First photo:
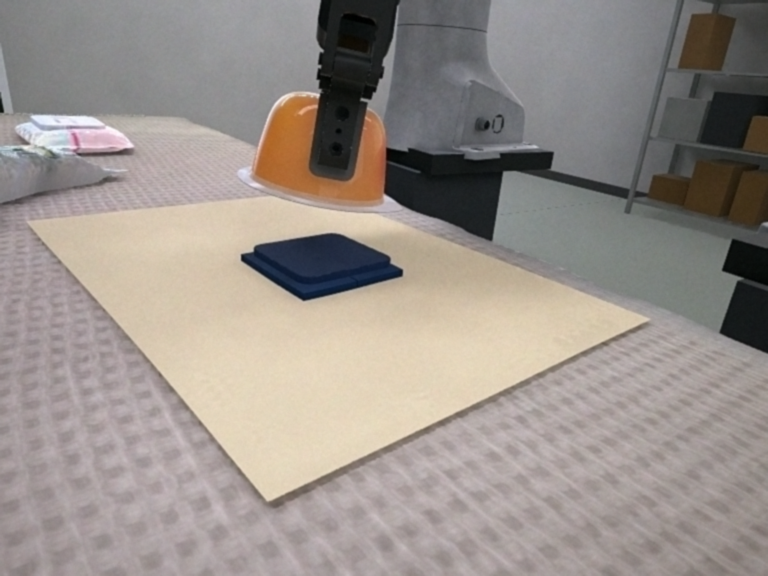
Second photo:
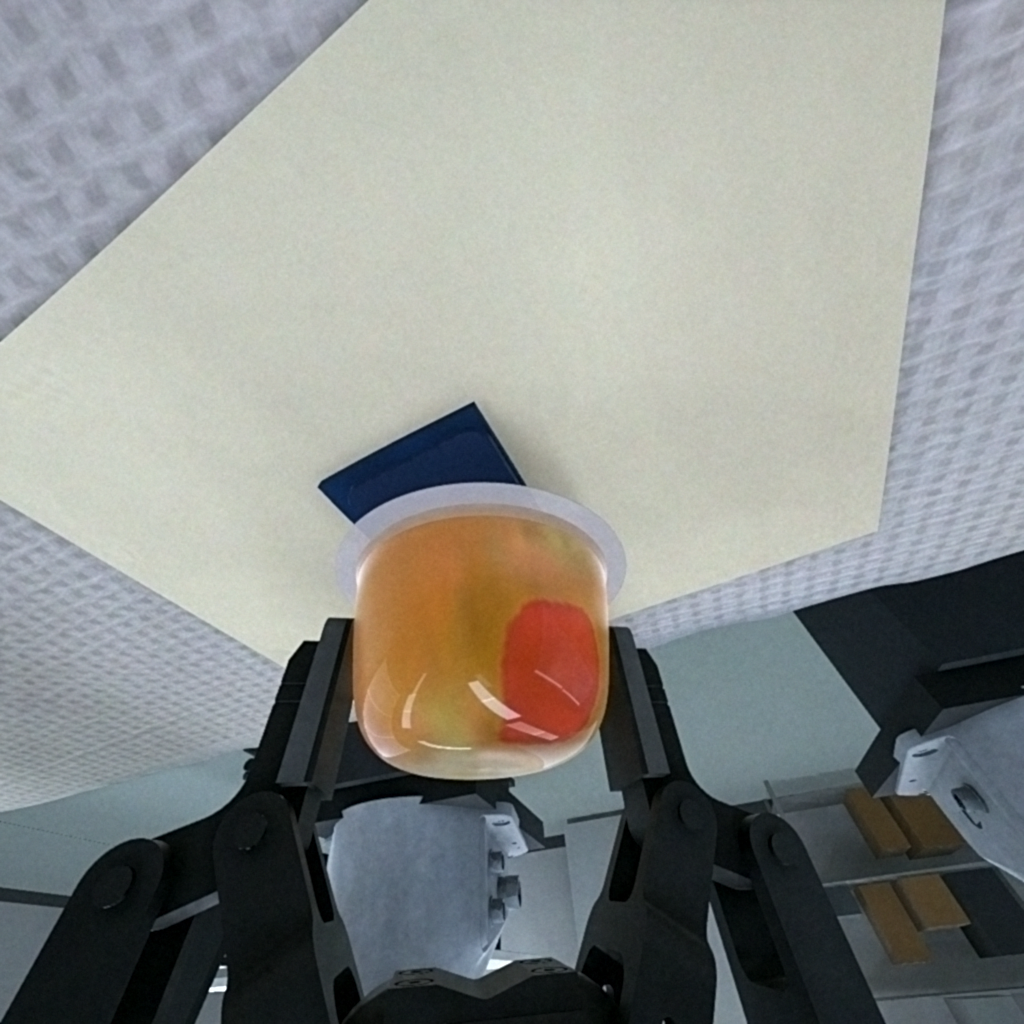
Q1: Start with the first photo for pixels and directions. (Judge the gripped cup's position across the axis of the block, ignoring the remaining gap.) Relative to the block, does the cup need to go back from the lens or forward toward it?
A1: Forward toward the lens, 10.6 mm.

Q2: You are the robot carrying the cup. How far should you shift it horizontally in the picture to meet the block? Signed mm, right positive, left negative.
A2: +1.4 mm

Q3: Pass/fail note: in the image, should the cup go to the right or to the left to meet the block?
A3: To the right

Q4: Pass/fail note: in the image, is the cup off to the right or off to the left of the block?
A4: Off to the left

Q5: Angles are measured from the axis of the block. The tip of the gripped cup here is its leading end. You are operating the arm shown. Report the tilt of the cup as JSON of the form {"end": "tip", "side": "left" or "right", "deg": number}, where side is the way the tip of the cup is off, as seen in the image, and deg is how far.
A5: {"end": "tip", "side": "left", "deg": 8.4}

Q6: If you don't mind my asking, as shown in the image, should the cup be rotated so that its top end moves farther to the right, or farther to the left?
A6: Its top end should move 8.4° farther to the left.
